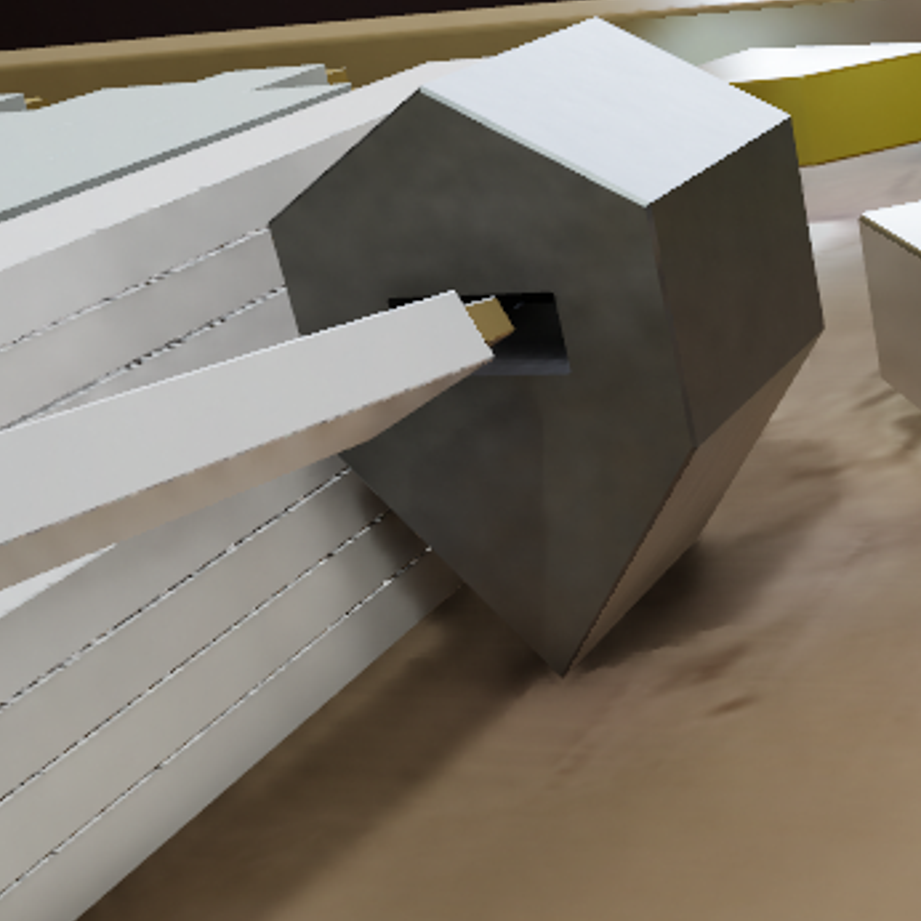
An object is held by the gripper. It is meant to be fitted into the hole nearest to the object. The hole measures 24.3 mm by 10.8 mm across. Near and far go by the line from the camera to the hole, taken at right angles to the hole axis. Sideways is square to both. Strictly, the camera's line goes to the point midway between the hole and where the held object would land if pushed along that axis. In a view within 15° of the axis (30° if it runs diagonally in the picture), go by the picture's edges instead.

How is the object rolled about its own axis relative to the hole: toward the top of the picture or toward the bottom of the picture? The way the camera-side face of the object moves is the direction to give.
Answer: up
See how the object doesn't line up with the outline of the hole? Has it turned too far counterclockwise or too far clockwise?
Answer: counterclockwise
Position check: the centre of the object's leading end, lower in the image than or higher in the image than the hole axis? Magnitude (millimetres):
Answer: higher, 0.4 mm
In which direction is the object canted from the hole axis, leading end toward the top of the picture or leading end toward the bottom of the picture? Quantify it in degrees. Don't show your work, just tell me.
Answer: down, 8 degrees
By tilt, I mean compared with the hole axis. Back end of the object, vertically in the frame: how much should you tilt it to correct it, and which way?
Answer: 8°, down
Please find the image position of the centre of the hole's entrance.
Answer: [478, 335]
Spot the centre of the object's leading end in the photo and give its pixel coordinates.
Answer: [442, 355]
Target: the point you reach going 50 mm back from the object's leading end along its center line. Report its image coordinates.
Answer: [149, 461]
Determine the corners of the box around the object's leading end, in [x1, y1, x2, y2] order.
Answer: [371, 295, 516, 412]
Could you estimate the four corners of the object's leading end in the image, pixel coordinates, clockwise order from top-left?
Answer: [371, 379], [495, 295], [516, 330], [392, 412]
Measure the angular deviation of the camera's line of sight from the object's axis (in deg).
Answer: 37 degrees
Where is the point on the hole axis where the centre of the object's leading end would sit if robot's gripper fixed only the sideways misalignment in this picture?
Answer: [444, 357]
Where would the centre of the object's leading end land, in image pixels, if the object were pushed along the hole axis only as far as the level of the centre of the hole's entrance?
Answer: [476, 333]
